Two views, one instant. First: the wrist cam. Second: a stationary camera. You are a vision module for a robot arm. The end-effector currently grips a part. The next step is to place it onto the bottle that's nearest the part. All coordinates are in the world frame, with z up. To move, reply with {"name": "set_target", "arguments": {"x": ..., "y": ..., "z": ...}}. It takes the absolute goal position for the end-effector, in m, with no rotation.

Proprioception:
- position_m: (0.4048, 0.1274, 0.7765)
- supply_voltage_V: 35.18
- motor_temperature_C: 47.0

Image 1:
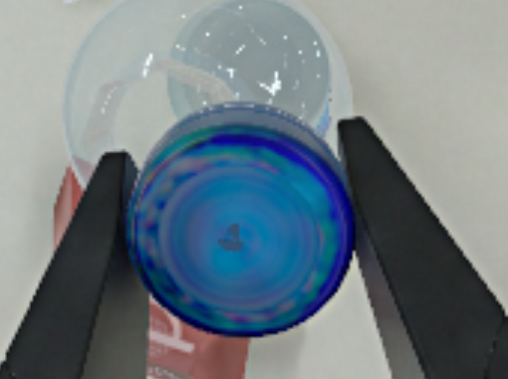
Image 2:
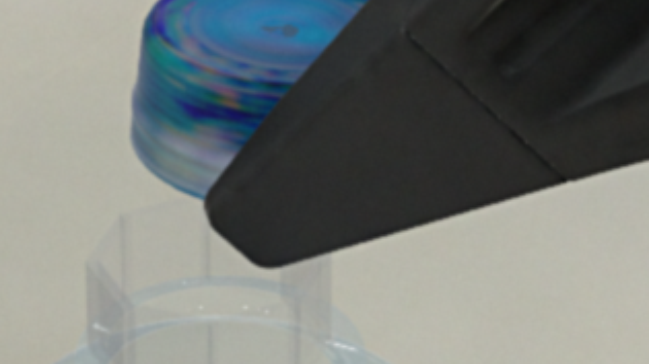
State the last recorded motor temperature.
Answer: 47.0 C

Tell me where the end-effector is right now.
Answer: (0.4048, 0.1274, 0.7765)
